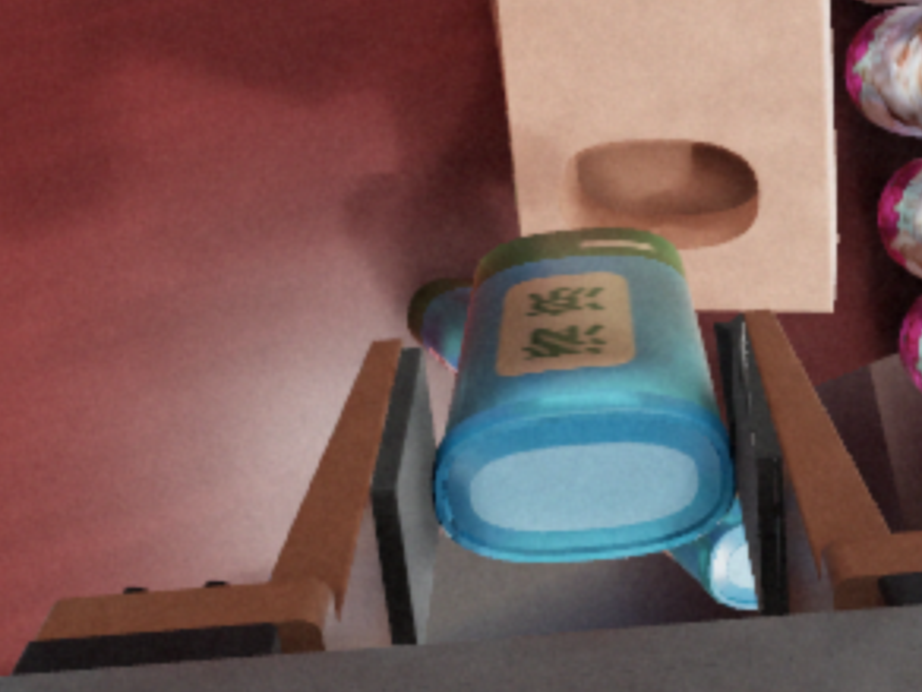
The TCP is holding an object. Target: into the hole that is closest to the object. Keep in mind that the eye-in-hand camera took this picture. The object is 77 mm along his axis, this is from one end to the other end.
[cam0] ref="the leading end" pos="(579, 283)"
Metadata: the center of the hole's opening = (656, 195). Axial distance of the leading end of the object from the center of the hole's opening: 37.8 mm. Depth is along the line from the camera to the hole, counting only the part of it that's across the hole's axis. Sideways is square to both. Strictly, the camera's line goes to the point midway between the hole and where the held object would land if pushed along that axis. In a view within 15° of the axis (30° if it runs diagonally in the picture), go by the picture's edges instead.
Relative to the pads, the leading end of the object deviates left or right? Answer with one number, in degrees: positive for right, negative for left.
0
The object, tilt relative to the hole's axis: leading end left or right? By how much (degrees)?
left, 9°
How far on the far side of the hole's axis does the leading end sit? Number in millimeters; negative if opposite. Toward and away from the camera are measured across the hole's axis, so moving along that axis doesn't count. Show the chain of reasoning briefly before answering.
Leading end at (579, 283), hole at (656, 195)
Gap along the axis ≈ 37.8 mm
Pushed straight in, it lands at (614, 208)
Its miss has a component of 29.2 px farther from the camera
Scale that way ≈ 4.39 px/mm
Offset = 29.2 / 4.39 = 6.7 mm
Final answer: 6.7
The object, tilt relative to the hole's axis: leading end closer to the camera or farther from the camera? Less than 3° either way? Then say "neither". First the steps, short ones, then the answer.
Leading end at (579, 283)
50 mm back along its center line: (582, 399)
If it were straight, that would be at (515, 419)
The difference has a component of 42.1 px closer to the camera
At about 5.73 px/mm, that's 42.1 / 5.73 = 7.3 mm
Its back end leans asin(7.3 / 50) = 8° that way, so its leading end points farther from the camera
Final answer: farther
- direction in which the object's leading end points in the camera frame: [0.00, -0.23, 0.97]
